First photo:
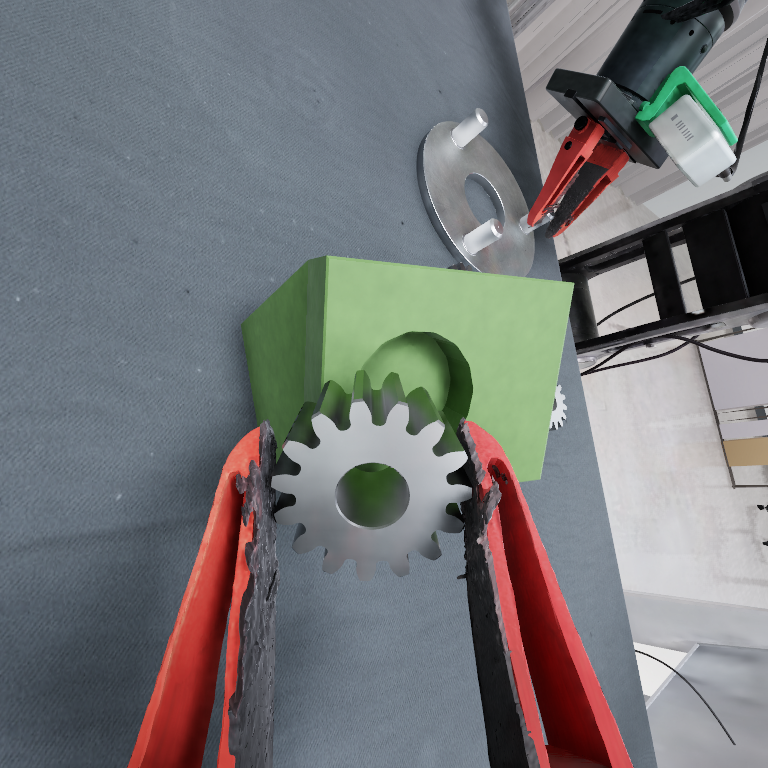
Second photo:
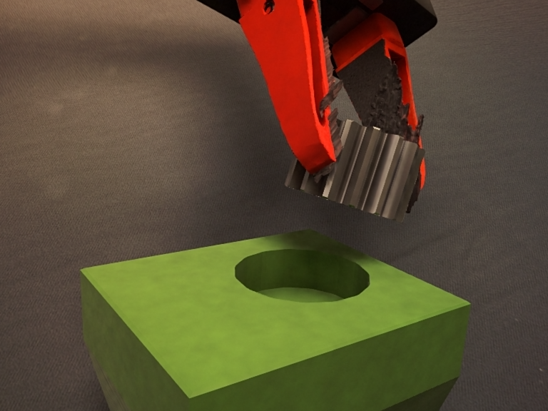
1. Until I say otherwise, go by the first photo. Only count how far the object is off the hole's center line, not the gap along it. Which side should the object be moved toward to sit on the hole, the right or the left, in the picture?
right
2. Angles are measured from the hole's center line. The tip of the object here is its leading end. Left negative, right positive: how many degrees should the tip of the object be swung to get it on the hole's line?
-20°
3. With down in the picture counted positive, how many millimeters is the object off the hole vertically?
5.9 mm
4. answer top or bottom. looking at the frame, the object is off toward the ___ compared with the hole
bottom
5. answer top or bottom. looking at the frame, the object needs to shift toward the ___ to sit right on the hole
top
